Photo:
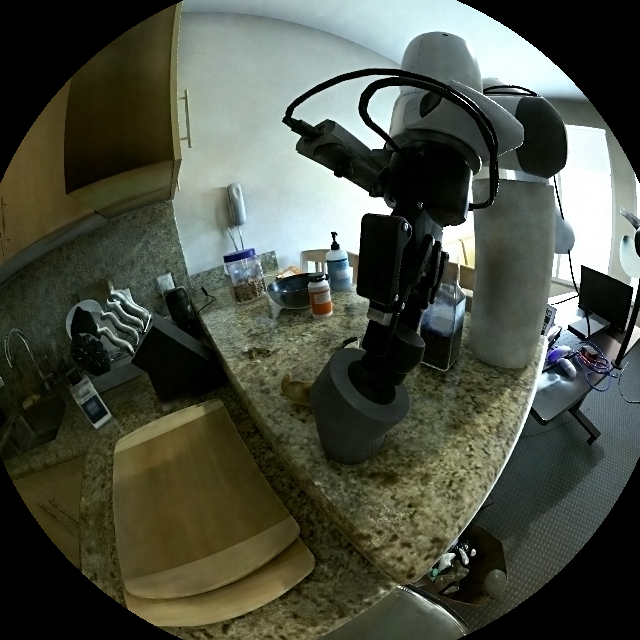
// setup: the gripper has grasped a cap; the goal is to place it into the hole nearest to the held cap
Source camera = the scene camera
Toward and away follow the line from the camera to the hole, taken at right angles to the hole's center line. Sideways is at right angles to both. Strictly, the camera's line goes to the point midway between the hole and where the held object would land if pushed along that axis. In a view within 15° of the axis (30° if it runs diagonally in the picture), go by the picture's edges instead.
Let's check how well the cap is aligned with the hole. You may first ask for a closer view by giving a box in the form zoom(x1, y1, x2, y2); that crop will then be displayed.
zoom(320, 320, 430, 430)
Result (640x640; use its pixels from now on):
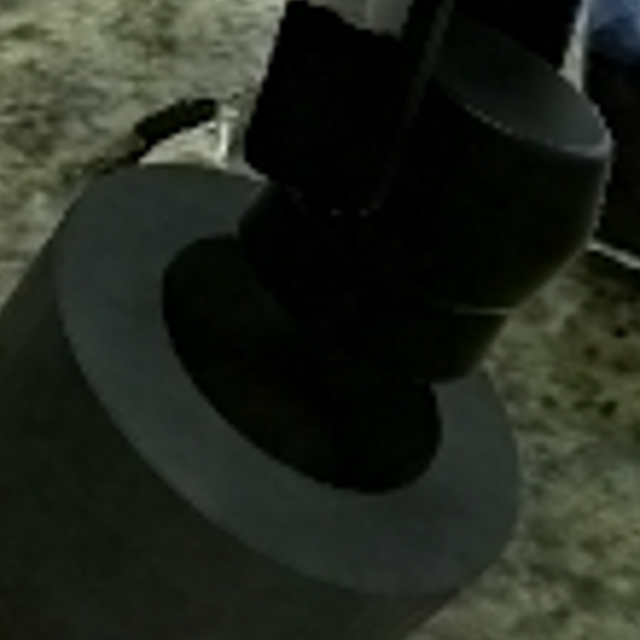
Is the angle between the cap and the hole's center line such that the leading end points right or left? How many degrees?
Right, 6°
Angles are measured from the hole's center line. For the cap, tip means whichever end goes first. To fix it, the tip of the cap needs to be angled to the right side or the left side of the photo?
It needs to be angled to the left side.
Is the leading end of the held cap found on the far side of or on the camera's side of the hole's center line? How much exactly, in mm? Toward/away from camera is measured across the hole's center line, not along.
Far side, 2.5 mm
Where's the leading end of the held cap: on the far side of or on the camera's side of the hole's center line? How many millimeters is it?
Far side, 2.5 mm
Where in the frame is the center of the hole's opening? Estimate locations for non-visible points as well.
(306, 356)
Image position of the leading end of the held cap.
(366, 282)
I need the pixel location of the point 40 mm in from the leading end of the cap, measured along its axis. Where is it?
(489, 84)
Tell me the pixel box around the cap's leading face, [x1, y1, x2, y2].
[237, 192, 487, 384]
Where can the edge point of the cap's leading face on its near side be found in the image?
(317, 339)
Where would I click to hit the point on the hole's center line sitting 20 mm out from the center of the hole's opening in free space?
(374, 277)
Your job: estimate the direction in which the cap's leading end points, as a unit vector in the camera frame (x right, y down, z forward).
[-0.36, 0.83, 0.41]
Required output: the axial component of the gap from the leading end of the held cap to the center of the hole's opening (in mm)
16.9 mm
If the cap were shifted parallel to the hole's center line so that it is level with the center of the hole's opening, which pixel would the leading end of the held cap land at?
(309, 348)
